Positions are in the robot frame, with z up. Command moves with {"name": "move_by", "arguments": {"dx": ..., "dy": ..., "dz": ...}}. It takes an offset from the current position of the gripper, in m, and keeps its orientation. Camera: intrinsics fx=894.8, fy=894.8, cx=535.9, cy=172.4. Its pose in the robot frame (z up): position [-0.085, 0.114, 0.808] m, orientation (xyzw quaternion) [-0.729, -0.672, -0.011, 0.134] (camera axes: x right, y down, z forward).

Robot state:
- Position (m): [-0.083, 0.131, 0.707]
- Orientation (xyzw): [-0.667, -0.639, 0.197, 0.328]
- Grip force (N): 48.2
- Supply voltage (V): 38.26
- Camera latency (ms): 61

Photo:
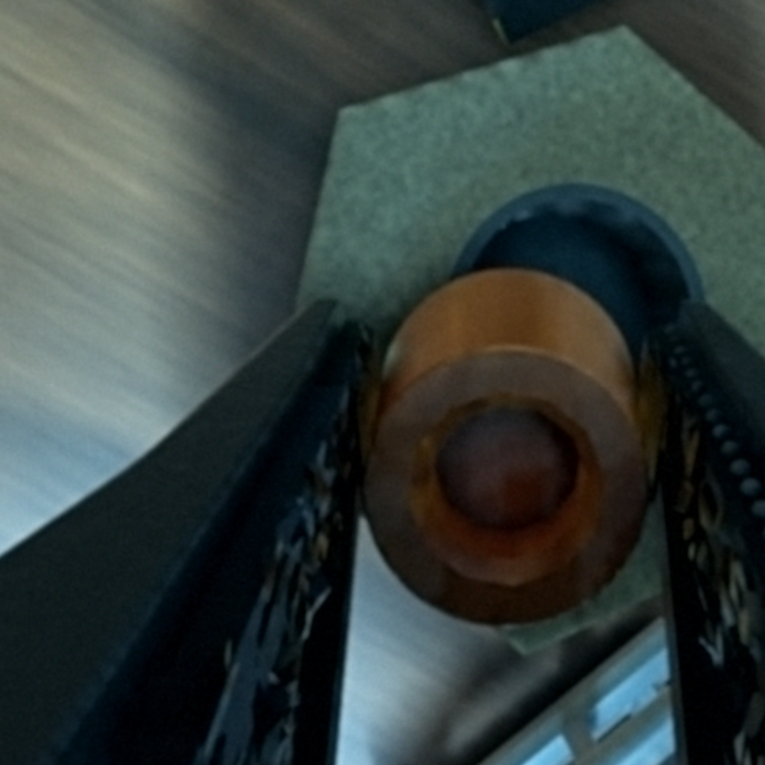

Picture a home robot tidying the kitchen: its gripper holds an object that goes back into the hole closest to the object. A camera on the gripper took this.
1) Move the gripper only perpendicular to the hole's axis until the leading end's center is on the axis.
{"name": "move_by", "arguments": {"dx": -0.008, "dy": 0.011, "dz": 0.000}}

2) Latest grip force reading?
48.2 N
